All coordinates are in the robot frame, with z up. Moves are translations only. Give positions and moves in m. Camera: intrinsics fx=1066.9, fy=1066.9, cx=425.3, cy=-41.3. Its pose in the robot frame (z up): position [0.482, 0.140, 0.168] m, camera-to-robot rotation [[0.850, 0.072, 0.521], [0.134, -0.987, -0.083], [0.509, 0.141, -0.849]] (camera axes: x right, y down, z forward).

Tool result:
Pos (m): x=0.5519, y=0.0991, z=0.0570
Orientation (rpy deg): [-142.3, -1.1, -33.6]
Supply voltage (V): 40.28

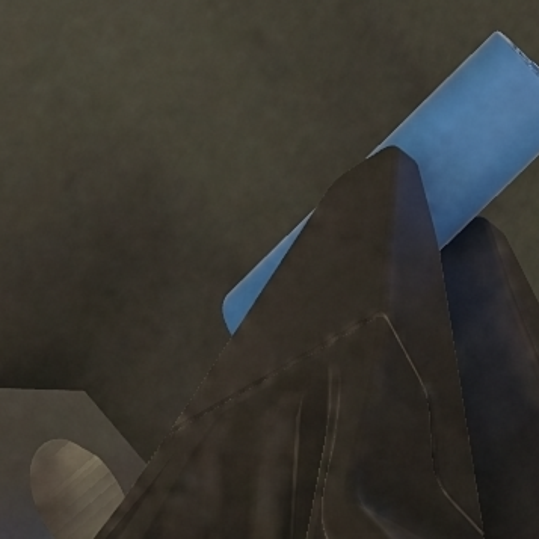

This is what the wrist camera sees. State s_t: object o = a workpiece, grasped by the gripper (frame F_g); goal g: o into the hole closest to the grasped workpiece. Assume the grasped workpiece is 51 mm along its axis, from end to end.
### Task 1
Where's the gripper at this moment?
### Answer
x=0.5519, y=0.0991, z=0.0570
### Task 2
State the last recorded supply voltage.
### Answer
40.28 V
